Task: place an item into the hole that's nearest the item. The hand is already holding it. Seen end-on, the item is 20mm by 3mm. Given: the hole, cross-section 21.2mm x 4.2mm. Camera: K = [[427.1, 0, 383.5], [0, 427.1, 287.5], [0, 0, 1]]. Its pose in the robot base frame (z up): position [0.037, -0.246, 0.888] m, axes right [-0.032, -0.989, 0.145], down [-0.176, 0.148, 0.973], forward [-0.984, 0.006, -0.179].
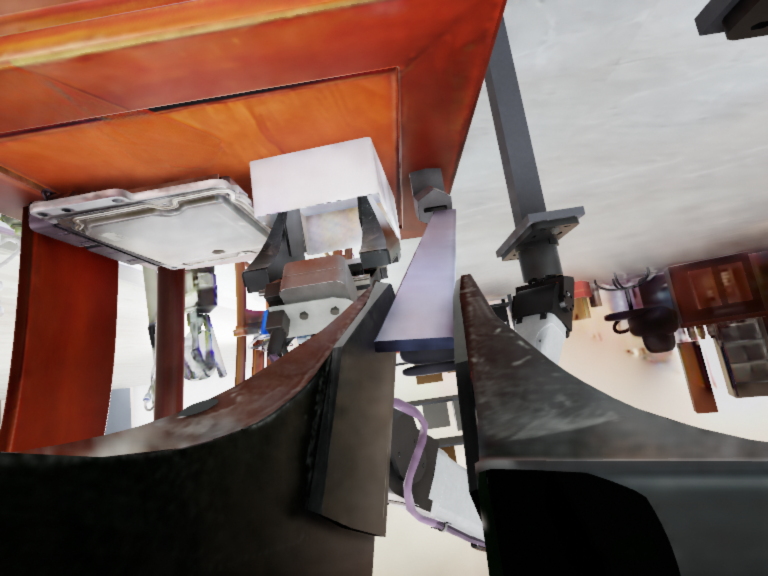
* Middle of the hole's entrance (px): (435, 208)
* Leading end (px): (444, 211)
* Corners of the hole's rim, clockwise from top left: (423, 208), (447, 204), (447, 209), (424, 212)
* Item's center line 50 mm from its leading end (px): (443, 218)
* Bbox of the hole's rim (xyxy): [423, 204, 447, 212]
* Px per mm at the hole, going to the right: 1.1
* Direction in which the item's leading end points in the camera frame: [0.16, -0.28, 0.95]
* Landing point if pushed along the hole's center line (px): (444, 211)
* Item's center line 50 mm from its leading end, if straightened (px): (456, 222)

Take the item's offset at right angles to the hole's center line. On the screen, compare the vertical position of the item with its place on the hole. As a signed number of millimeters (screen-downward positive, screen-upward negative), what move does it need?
-2.2 mm

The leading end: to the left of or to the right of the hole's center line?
Right

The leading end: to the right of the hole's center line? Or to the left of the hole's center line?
Right

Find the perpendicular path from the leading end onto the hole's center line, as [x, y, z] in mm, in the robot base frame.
[1.7, 7.8, -2.9]

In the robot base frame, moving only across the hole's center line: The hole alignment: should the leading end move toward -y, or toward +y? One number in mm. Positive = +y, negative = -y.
7.8

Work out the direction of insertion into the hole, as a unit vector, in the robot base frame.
[-0.87, 0.00, -0.50]

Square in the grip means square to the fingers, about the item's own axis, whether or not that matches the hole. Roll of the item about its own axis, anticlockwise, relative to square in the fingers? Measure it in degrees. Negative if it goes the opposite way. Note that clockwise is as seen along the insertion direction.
0

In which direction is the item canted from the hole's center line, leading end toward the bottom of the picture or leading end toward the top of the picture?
Down

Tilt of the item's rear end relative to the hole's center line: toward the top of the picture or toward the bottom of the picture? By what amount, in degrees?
Up, 3°

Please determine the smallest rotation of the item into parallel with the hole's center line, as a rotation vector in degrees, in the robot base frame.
[6, -5, -10]
